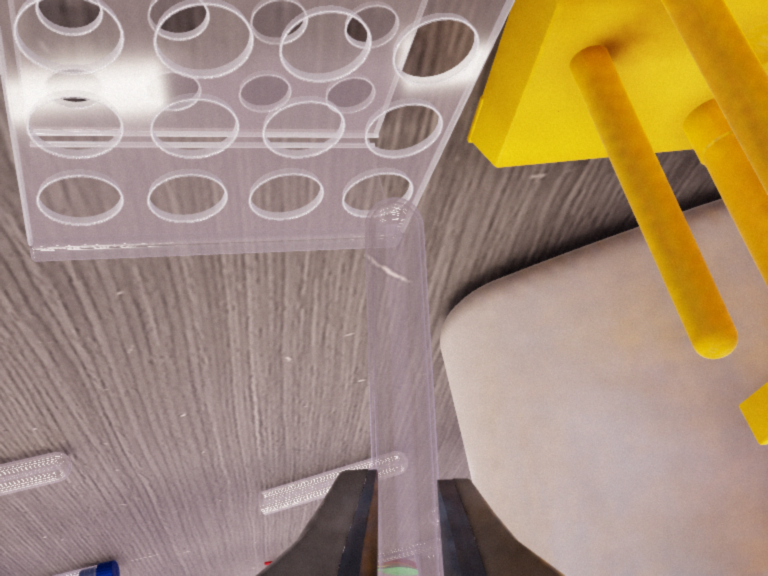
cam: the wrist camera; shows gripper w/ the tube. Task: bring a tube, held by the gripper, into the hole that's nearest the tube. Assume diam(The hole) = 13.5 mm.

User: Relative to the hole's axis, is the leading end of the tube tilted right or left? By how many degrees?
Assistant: Right, 12°

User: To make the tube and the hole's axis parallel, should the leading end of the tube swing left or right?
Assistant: Left

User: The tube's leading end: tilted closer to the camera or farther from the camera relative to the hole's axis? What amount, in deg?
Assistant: Closer, 10°

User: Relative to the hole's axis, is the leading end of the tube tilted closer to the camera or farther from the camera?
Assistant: Closer

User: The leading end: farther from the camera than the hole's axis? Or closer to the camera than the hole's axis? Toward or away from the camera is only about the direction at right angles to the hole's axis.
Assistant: Closer

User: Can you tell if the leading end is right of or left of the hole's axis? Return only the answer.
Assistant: Right
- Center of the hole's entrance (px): x=378, y=196
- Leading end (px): x=393, y=199
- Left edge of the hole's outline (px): x=345, y=205
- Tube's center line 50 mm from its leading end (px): x=404, y=457
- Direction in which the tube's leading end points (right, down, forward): [-0.04, -0.95, 0.31]
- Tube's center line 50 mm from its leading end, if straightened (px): x=460, y=437
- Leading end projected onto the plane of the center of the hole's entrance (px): x=389, y=188
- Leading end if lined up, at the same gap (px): x=381, y=207
